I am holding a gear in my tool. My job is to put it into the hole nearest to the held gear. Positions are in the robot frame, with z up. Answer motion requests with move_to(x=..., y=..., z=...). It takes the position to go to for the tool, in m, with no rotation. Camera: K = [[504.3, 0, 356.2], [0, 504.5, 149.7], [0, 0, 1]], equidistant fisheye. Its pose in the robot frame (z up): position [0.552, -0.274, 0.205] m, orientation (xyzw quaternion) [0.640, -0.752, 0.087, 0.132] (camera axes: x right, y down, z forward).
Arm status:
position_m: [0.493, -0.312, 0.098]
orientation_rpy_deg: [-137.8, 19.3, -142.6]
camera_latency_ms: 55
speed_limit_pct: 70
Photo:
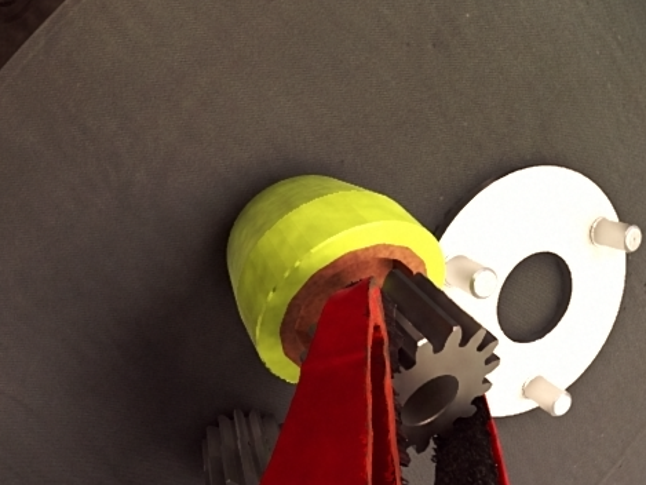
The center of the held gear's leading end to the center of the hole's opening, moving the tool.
move_to(x=0.488, y=-0.316, z=0.069)
